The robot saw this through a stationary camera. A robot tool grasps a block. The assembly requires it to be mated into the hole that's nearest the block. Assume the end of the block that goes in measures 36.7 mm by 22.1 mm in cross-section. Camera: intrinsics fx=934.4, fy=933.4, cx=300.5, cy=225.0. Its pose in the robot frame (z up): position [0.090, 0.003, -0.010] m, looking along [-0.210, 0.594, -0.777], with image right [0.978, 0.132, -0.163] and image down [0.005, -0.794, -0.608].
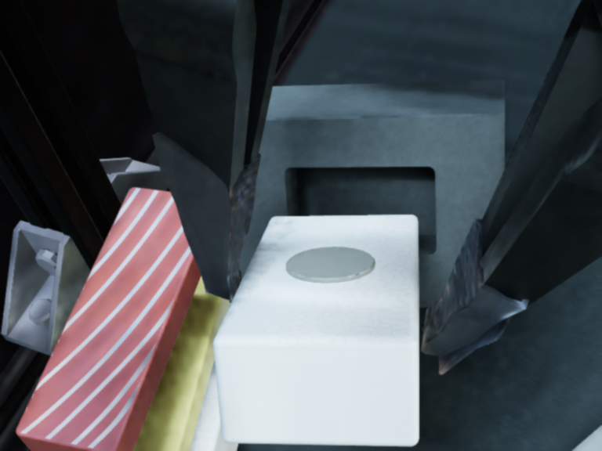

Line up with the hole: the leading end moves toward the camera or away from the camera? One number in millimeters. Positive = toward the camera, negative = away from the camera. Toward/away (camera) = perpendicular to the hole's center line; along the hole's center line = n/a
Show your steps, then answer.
Leading end at [345, 255], hole at [360, 211]
Gap along the axis ≈ 6.9 mm
Pushed straight in, it lands at [349, 245]
Its miss has a component of 35.8 px away from the camera
Scale that way ≈ 3.6 px/mm
Offset = 35.8 / 3.6 = 9.9 mm
Answer: 9.9
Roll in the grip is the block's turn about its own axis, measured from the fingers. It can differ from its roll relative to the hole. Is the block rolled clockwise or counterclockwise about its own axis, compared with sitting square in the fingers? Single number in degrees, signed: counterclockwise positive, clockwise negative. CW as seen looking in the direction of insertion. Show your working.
Across its leading end, its midline runs from [272, 256] to [418, 254]
Square in the fingers, that would run from [275, 234] to [415, 276]
So it's rolled about 18° counterclockwise
Answer: 18
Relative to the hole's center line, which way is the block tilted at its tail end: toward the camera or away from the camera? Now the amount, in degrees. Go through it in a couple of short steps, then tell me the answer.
Leading end at [345, 255]
50 mm back along its center line: [326, 343]
If it were straight, that would be at [306, 350]
The difference has a component of 13.3 px toward the camera
At about 4.3 px/mm, that's 13.3 / 4.3 = 3.1 mm
Its tail end leans asin(3.1 / 50) = 4° that way, so its leading end points away from the camera
Answer: toward, 4°
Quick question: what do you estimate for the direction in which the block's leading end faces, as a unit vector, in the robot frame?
[-0.08, 0.83, -0.55]
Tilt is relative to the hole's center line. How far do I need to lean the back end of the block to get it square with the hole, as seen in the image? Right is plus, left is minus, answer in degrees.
-4°
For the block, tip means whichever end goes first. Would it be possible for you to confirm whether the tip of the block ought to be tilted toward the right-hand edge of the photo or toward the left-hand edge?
It ought to be tilted toward the right-hand edge.
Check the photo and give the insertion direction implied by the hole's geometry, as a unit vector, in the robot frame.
[0.00, 0.85, -0.53]
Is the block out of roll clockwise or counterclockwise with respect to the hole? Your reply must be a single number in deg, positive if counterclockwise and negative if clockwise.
-1
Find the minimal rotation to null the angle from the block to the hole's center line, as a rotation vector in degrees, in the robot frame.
[2, -3, -4]
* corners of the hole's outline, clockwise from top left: [283, 167], [434, 166], [436, 254], [290, 252]
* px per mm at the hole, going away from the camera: 3.7
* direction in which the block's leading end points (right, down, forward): [0.12, -0.33, 0.94]
